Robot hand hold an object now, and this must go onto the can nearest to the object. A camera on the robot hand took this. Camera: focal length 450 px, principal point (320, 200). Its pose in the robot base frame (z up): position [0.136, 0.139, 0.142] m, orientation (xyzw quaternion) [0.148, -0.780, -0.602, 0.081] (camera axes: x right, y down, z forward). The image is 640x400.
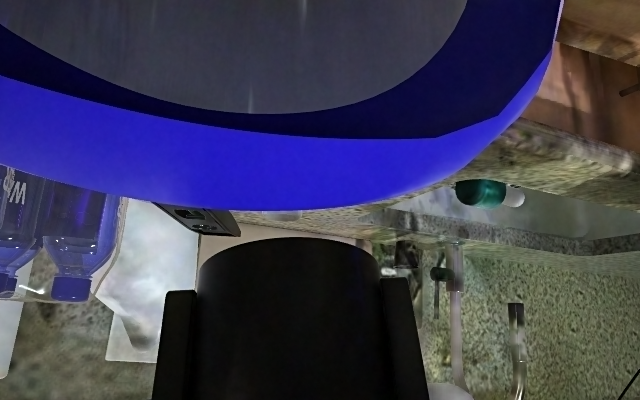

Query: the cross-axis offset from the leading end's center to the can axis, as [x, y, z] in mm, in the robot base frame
[3.6, 1.1, 0.0]

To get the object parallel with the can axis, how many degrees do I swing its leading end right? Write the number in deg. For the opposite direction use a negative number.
5

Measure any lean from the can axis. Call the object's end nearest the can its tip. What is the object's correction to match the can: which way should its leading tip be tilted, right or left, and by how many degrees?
Right, 5 degrees

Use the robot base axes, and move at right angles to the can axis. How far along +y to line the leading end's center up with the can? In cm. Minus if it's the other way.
0.1

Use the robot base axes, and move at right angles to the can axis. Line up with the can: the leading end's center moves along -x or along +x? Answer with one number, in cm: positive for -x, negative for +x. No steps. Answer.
-0.4

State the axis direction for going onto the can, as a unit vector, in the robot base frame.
[0.00, 0.00, -1.00]

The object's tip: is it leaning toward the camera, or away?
away

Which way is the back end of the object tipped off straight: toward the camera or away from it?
The back end is tipped toward the camera.
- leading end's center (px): (290, 276)
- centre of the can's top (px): (281, 218)
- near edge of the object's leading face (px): (291, 236)
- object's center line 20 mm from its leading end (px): (292, 347)
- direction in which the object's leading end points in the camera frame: [-0.06, -0.85, 0.52]
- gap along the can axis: 1.7 cm
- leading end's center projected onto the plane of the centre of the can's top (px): (294, 218)
